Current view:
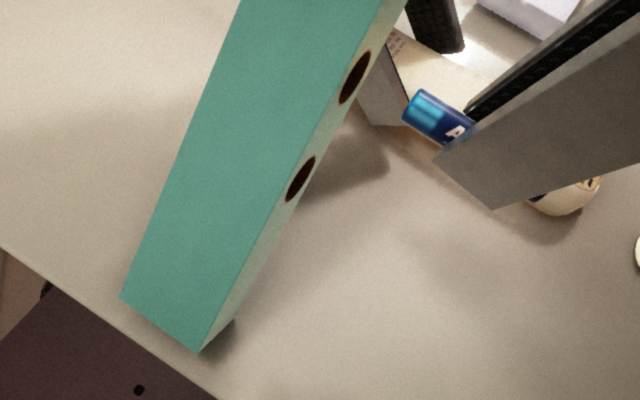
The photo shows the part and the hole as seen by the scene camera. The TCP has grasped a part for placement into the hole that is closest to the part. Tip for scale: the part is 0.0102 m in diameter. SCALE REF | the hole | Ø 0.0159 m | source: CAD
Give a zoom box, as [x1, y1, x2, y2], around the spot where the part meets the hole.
[280, 0, 470, 190]
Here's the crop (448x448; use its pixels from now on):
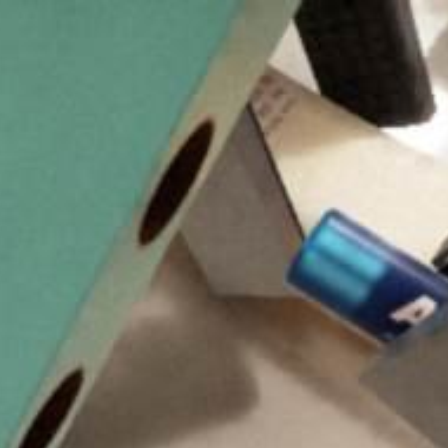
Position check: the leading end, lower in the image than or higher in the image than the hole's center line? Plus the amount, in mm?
higher, 1.5 mm
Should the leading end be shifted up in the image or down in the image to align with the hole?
down
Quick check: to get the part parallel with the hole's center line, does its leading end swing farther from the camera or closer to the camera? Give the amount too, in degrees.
farther, 2.1 degrees
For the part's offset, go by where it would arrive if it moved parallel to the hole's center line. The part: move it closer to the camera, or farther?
Closer
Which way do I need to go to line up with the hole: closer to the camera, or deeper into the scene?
Closer to the camera.
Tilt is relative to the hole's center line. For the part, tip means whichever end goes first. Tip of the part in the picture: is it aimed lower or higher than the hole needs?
higher
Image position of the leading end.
[305, 243]
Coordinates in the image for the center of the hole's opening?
[176, 184]
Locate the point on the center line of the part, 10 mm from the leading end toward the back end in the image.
[377, 288]
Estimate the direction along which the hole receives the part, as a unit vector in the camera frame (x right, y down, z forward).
[-0.83, -0.53, 0.14]
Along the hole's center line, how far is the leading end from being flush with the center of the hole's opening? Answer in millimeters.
15.8 mm
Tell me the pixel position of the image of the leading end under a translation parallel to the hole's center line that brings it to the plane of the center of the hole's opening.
[192, 177]
